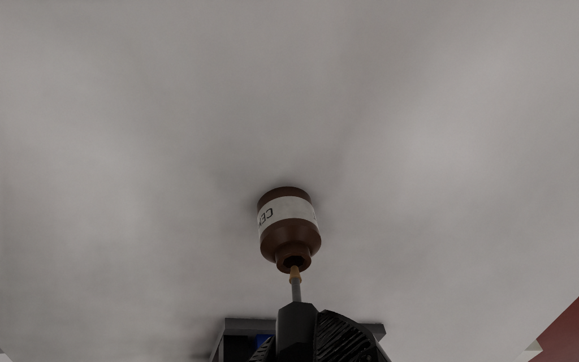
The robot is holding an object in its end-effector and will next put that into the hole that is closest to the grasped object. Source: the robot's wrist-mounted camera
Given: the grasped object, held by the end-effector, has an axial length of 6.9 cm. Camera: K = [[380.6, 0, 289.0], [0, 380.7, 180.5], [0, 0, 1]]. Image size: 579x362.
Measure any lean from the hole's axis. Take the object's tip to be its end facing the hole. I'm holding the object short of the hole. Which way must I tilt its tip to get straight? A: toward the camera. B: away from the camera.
A

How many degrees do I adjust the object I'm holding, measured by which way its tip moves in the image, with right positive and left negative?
-3°

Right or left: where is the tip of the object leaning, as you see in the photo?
right

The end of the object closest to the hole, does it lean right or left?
It leans right.
